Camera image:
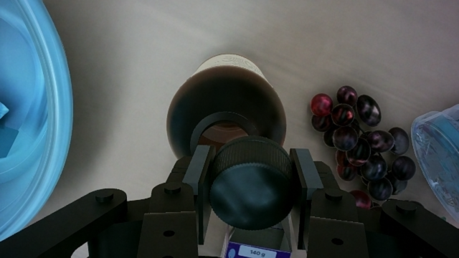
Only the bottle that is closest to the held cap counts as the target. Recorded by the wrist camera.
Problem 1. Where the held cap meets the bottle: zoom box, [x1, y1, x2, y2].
[170, 48, 380, 258]
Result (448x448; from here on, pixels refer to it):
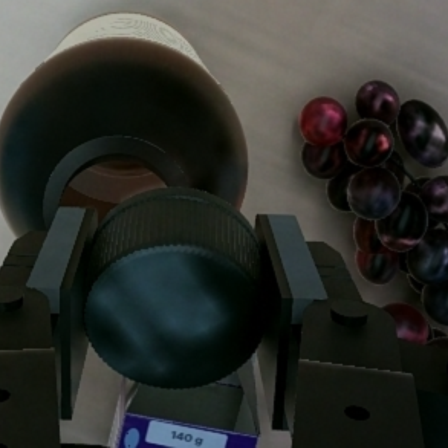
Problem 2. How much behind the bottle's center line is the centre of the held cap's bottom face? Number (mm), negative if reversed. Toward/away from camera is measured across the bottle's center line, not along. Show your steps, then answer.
Leading end at (175,261), bottle at (117,209)
Gap along the axis ≈ 30.9 mm
Pushed straight on, it lands at (168,210)
Its miss has a component of 3.1 px away from the viewer
Scale that way ≈ 4.47 px/mm
Offset = 3.1 / 4.47 = 0.7 mm
Answer: 0.7
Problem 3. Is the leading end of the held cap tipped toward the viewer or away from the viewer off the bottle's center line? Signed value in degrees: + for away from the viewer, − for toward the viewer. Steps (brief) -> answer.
If it were straight, the held cap would be seen about 21° from end-on
It's seen about 34° from end-on
Its rear end leans 34 - 21 = 13° away from the viewer, so its leading end points toward the viewer
Answer: -13
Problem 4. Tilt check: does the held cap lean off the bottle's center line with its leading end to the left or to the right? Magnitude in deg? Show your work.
Leading end at (175,261)
10 mm back along its center line: (174,295)
If it were straight, that would be at (177,282)
The difference has a component of 4.0 px to the left
At about 5.96 px/mm, that's 4.0 / 5.96 = 0.7 mm
Its rear end leans asin(0.7 / 10) = 4° that way, so its leading end points to the right
Answer: right, 4°
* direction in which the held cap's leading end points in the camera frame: [0.06, -0.47, 0.88]
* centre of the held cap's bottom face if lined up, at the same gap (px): (114,260)
